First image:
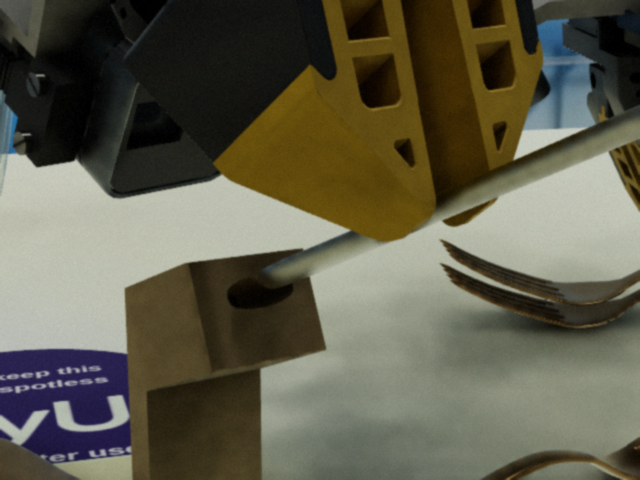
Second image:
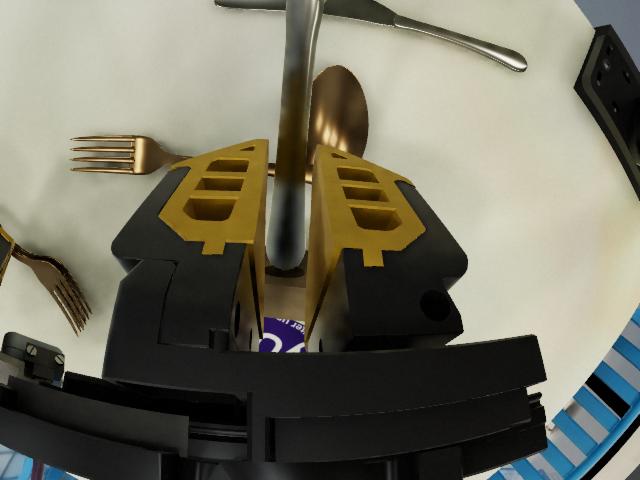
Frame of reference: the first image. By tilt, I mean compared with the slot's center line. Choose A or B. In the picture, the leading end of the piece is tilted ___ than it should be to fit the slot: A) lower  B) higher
A
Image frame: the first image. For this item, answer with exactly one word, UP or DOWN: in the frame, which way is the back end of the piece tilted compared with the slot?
UP
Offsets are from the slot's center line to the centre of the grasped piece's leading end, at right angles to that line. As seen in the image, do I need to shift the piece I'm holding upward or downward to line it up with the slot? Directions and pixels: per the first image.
downward
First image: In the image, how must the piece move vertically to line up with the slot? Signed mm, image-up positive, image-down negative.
-1.8 mm
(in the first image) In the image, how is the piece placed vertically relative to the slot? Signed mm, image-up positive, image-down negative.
+1.8 mm
